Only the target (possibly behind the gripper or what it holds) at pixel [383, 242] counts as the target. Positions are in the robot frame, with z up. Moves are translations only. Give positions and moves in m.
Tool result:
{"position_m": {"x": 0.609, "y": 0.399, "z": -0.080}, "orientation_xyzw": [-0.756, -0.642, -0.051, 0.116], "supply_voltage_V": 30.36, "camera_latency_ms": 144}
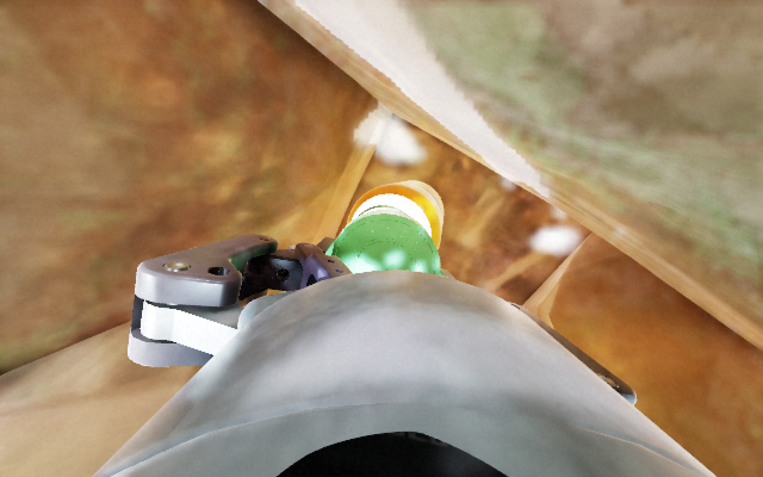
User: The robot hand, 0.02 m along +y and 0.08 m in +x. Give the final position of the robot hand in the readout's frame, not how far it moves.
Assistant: {"x": 0.689, "y": 0.419, "z": -0.080}
